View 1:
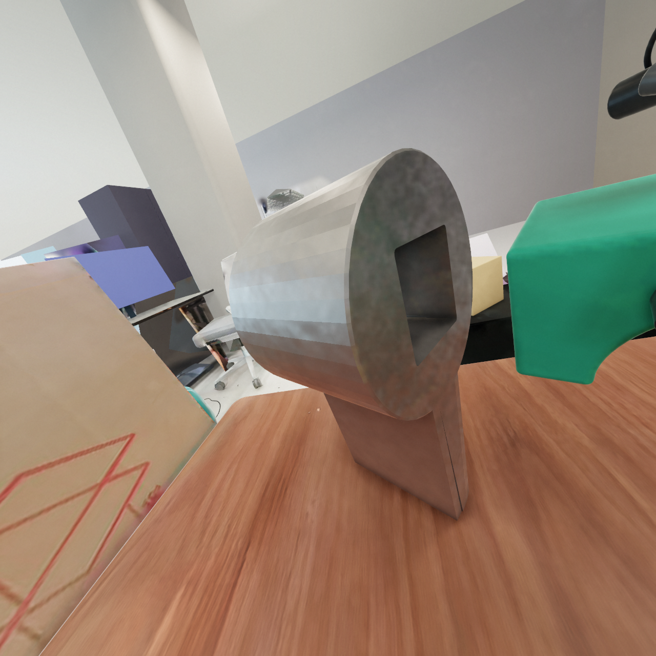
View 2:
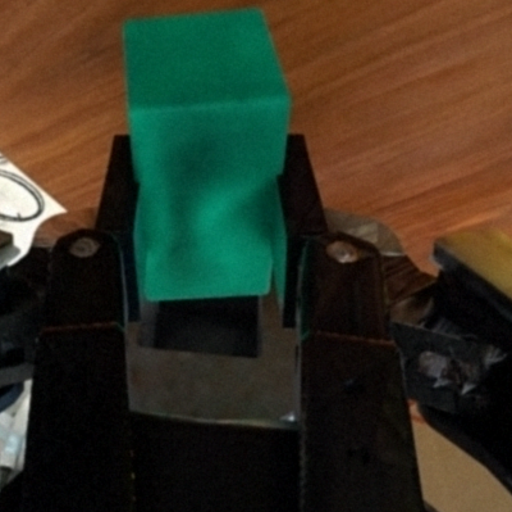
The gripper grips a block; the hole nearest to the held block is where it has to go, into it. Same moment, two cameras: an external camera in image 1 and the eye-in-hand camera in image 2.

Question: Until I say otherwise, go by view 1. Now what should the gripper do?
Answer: Twist the block 10 deg clockwise, as seen from its back end. Then push it straight in.
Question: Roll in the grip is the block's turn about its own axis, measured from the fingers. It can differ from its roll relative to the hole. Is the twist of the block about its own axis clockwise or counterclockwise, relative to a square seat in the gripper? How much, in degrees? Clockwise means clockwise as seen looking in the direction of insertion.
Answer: counterclockwise, 6 deg
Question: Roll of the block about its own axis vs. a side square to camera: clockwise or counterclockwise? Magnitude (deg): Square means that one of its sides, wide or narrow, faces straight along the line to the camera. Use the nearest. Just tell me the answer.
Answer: counterclockwise, 29 deg
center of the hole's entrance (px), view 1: (431, 291)
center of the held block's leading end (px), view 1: (524, 286)
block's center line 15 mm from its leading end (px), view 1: (625, 282)
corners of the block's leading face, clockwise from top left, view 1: (534, 200), (537, 307), (515, 376), (503, 253)
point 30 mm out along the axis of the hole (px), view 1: (574, 284)
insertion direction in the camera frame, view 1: [-0.69, -0.05, 0.72]
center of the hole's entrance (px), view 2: (201, 297)
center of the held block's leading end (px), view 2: (200, 248)
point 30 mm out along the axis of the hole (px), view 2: (199, 227)
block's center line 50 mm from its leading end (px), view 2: (199, 95)
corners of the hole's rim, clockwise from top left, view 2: (149, 244), (261, 251), (262, 359), (135, 347)
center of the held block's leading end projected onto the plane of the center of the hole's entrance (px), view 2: (201, 297)
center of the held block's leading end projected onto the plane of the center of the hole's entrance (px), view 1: (431, 291)
